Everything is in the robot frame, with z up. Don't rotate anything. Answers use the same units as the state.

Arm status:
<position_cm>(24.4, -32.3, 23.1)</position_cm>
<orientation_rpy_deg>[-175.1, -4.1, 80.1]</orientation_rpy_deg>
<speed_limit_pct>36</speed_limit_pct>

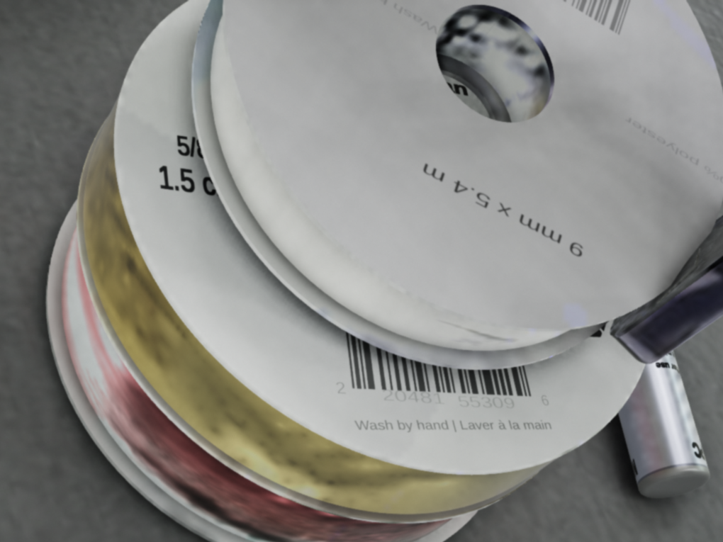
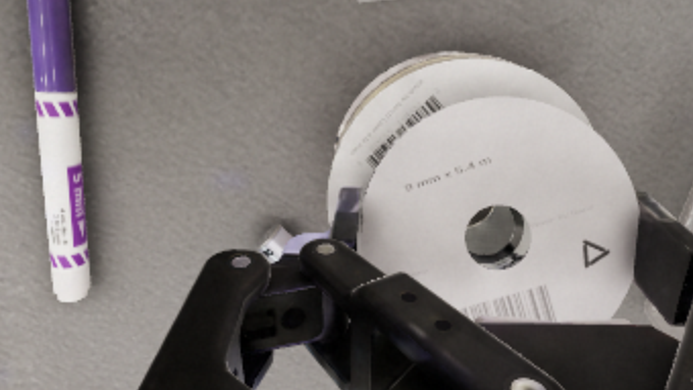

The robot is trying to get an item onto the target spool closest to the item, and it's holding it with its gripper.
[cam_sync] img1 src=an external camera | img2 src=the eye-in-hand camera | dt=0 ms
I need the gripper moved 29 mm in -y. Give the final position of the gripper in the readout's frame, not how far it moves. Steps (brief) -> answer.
Now at (24.4, -32.3, 23.1)
Move by (0.0, -2.9, 0.0)
x: 24.4 + 0.0 = 24.4
y: -32.3 - 2.9 = -35.2
z: 23.1 + 0.0 = 23.1
Answer: (24.4, -35.2, 23.1)
